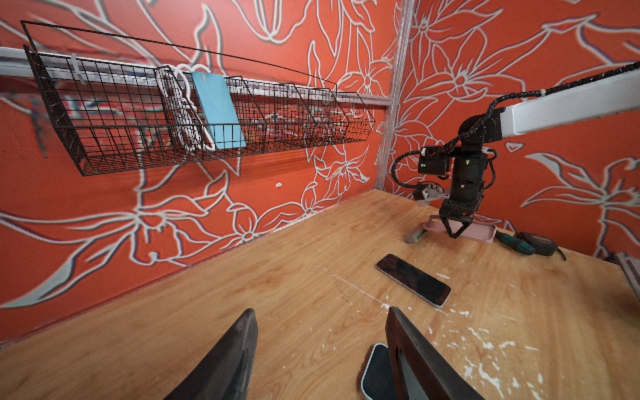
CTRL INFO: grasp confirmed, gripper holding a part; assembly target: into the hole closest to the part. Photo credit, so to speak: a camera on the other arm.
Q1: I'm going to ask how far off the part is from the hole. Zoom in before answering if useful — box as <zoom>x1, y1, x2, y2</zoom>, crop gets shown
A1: <zoom>380, 180, 520, 320</zoom>
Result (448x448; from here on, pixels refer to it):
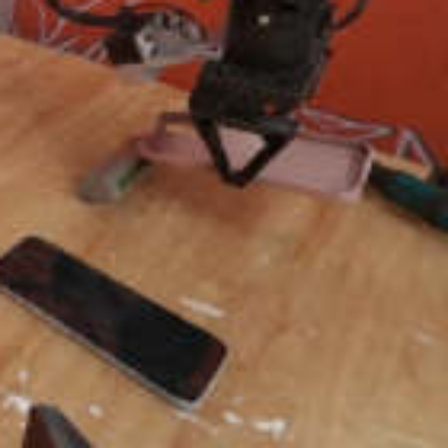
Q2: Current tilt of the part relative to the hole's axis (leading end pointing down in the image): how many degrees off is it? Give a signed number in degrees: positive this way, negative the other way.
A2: -17
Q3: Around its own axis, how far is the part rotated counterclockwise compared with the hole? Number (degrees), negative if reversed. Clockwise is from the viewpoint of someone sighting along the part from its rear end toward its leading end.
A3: 11
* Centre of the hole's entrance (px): (134, 171)
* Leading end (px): (149, 132)
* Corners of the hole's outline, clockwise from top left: (115, 180), (147, 151), (151, 162), (119, 192)
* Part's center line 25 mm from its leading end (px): (179, 137)
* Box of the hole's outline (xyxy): [115, 151, 151, 192]
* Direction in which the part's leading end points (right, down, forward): [-0.67, -0.12, 0.74]
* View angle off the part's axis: 72°
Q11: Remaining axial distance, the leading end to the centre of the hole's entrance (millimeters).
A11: Can't tell exactly from this far: roughly 0 to 36 mm. A closer look would settle it.
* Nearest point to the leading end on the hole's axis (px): (149, 170)
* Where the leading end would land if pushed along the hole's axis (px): (134, 133)
